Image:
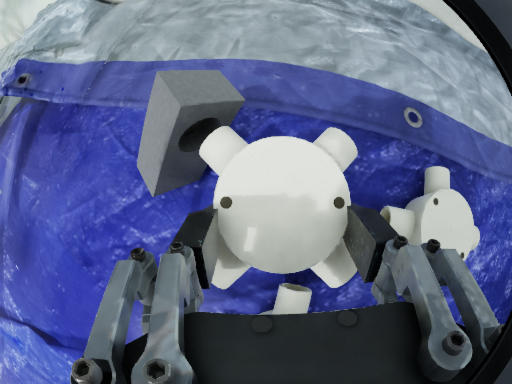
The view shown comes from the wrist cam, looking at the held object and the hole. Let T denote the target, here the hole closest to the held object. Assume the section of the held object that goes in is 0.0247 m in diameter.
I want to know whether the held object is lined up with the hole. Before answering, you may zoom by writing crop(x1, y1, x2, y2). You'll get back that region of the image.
crop(90, 60, 310, 280)
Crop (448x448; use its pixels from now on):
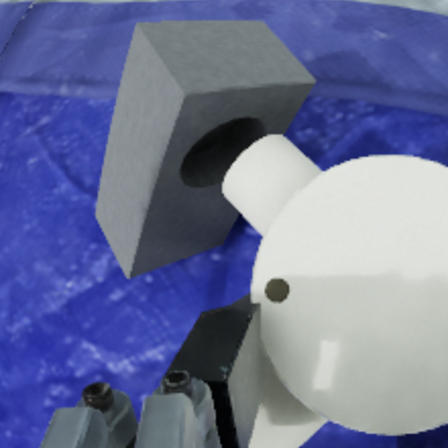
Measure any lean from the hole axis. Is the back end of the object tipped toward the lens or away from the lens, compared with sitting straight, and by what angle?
Away from the lens, 4°
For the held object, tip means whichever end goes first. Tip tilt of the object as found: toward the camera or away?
As found, the tip is tilted 4° toward the camera.
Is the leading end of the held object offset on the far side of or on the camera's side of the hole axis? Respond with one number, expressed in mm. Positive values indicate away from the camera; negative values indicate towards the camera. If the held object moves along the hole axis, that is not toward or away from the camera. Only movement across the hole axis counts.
1.5
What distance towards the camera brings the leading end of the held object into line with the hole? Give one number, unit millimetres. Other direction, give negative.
1.5
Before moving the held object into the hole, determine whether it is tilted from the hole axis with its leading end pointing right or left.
left
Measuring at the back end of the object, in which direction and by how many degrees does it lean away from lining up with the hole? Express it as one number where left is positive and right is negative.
-9°
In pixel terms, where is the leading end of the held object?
(253, 165)
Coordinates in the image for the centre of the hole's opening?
(224, 154)
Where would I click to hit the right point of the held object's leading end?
(284, 137)
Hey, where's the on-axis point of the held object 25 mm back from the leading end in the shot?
(312, 223)
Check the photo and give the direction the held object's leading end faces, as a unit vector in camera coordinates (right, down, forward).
[-0.70, -0.70, 0.12]
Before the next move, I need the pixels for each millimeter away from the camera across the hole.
1.7
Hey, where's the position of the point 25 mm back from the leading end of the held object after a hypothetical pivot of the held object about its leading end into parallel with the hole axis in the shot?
(300, 231)
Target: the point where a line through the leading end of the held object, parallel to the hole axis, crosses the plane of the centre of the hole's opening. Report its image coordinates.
(240, 146)
